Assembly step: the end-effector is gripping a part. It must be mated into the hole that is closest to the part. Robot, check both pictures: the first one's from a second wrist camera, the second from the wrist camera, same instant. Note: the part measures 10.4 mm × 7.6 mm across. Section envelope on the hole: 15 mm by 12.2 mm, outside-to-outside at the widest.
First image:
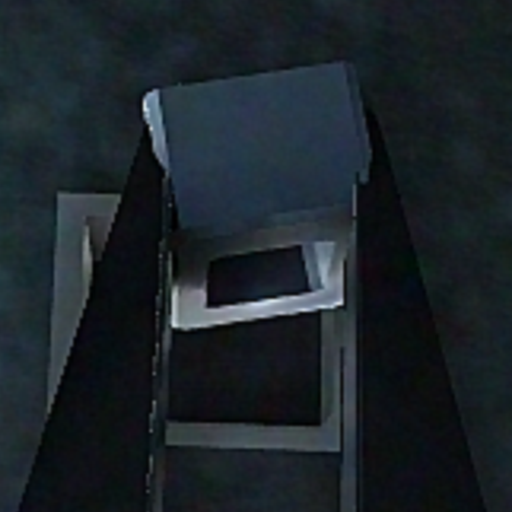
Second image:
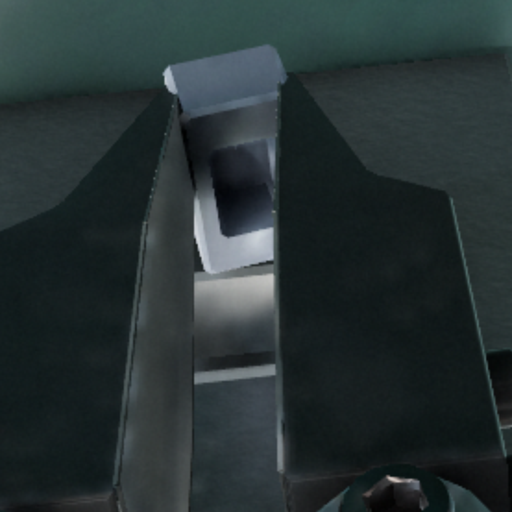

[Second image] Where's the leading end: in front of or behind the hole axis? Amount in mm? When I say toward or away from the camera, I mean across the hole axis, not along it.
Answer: 2 mm behind
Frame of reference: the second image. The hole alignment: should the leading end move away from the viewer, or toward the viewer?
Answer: toward
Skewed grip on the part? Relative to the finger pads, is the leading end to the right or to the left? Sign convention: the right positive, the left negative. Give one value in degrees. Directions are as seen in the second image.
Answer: -1
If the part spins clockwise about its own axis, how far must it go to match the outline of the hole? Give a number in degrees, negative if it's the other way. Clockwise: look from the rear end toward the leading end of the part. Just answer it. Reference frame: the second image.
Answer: 11
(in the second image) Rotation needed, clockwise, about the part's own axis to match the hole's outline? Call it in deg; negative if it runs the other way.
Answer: 11
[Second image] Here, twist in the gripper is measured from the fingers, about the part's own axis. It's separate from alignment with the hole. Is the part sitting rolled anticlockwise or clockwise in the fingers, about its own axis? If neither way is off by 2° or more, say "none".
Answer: anticlockwise
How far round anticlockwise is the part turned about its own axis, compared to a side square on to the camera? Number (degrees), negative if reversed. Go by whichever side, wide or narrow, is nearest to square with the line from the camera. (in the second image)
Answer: 7
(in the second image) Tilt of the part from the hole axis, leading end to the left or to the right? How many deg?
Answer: 0°
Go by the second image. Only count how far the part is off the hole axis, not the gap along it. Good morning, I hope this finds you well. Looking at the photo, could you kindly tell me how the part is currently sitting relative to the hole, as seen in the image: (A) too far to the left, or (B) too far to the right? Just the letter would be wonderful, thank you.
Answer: B
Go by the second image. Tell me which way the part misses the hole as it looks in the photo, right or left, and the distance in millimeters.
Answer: Right, 2 millimeters
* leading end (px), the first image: (248, 254)
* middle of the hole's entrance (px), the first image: (207, 319)
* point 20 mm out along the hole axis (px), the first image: (213, 236)
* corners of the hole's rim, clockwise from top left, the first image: (85, 215), (334, 224), (332, 427), (75, 417)
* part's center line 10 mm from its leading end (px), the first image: (255, 204)
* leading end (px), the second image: (251, 240)
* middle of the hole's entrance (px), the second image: (241, 321)
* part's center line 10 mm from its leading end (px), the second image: (240, 161)
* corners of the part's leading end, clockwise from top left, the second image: (192, 227), (294, 203), (313, 253), (207, 279)
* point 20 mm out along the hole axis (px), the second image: (216, 172)
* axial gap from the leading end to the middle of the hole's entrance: 9 mm
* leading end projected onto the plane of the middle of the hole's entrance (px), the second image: (262, 305)
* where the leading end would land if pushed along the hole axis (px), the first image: (243, 291)
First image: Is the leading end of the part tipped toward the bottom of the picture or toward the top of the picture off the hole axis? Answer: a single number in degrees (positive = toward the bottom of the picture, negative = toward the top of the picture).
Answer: 1
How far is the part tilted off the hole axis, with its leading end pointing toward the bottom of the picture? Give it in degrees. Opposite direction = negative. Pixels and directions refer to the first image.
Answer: 1
